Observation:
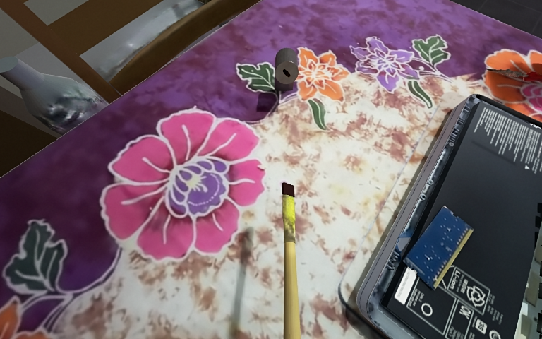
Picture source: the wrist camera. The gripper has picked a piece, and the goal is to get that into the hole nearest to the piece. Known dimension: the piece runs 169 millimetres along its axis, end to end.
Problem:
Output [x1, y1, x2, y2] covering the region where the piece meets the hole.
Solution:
[210, 50, 420, 260]
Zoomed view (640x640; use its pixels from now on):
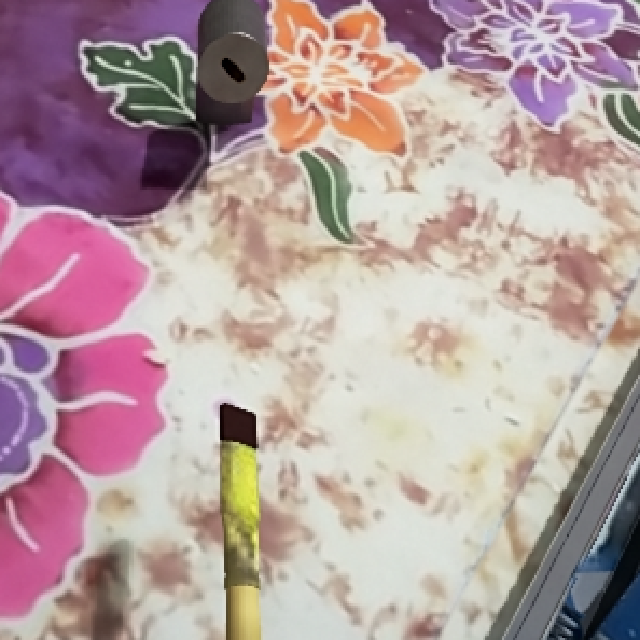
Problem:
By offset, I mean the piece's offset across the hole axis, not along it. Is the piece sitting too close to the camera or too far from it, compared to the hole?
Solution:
Too far
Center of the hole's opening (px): [233, 70]
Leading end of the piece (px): [237, 408]
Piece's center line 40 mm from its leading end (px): [241, 583]
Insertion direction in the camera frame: [0.02, -0.84, 0.55]
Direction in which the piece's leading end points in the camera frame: [0.03, -0.83, 0.55]
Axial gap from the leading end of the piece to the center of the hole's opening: 13.89 cm
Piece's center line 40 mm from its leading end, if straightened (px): [242, 584]
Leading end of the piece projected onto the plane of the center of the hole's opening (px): [227, 79]
